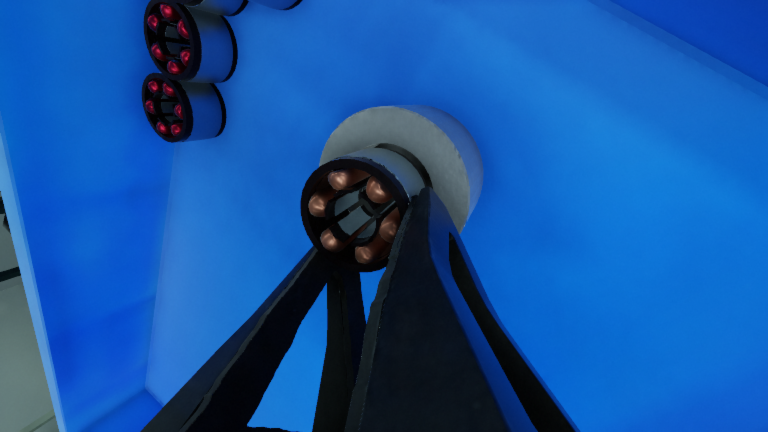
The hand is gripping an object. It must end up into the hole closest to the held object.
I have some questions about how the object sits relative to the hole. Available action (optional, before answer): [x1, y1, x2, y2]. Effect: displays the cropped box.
[310, 70, 500, 260]
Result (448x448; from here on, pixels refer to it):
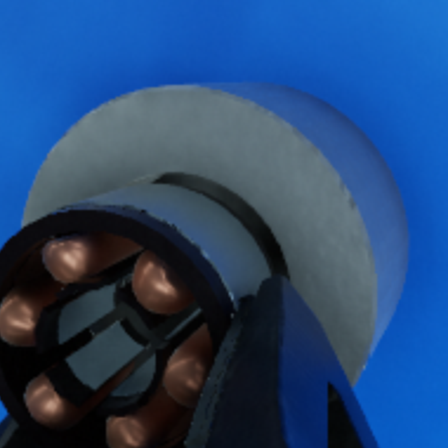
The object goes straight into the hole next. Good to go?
No. Swing the object's rear end 4 degrees to the left, pivoting on its leading end. Then slide it straight in.
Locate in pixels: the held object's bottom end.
(167, 299)
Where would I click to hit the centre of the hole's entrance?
(177, 292)
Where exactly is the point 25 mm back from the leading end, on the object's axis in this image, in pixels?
(93, 354)
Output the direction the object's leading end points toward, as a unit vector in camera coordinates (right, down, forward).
[0.35, -0.32, 0.88]
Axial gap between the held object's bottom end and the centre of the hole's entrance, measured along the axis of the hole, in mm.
3 mm
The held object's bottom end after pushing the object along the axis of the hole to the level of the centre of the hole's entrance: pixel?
(176, 293)
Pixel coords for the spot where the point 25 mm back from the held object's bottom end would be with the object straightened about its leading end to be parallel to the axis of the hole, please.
(80, 355)
